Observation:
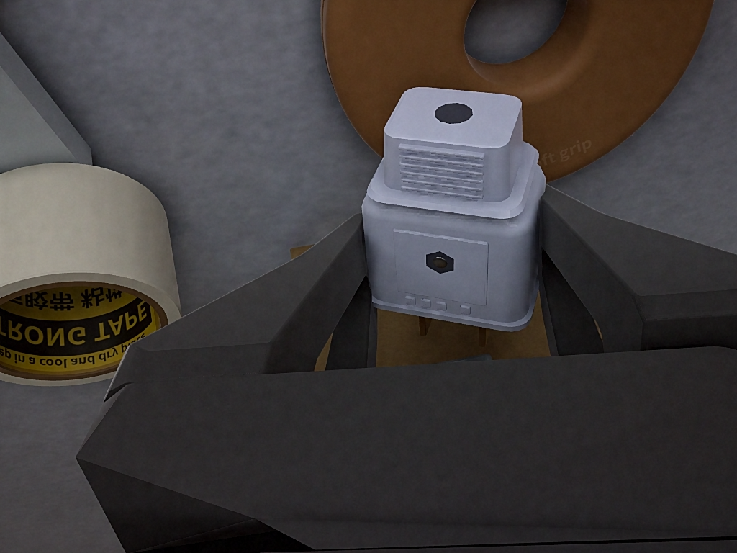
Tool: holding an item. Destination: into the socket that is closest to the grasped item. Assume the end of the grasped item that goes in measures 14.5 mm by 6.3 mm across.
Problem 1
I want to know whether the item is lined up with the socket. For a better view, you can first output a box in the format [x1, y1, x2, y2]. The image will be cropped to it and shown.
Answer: [310, 180, 650, 520]
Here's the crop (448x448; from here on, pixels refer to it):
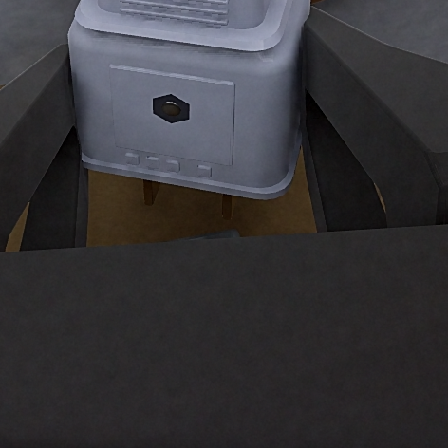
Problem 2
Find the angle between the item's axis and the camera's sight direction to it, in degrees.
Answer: 42°
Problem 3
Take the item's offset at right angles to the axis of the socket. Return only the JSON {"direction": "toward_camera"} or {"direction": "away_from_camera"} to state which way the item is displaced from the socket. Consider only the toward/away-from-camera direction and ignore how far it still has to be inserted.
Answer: {"direction": "away_from_camera"}
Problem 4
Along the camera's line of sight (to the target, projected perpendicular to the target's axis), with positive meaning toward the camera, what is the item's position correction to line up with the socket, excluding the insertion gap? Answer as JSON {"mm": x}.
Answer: {"mm": 3}
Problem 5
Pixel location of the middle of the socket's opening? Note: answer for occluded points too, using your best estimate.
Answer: (189, 261)
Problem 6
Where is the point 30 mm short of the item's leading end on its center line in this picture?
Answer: (190, 60)
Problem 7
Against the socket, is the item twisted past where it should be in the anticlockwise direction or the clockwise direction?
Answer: clockwise
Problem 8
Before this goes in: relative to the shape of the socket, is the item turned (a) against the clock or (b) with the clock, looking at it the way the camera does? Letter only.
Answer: b
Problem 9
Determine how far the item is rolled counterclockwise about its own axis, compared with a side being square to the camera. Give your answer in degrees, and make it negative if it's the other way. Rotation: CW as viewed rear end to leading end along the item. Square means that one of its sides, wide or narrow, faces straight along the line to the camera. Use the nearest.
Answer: -14
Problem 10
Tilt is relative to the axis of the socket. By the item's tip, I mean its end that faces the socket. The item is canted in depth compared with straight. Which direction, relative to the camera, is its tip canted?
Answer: Away from the camera
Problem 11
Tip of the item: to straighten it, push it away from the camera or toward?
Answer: Toward
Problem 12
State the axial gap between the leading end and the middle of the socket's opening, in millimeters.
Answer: 12 mm
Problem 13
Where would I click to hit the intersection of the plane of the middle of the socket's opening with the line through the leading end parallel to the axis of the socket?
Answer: (190, 246)
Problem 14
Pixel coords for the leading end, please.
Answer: (191, 200)
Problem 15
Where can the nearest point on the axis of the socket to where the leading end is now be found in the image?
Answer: (189, 214)
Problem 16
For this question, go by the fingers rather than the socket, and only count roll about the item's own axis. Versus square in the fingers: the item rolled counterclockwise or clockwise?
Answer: clockwise
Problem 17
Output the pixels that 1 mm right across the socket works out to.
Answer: 5.9
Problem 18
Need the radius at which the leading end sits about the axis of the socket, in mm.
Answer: 3 mm
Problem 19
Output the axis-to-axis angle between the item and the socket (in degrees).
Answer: 2°
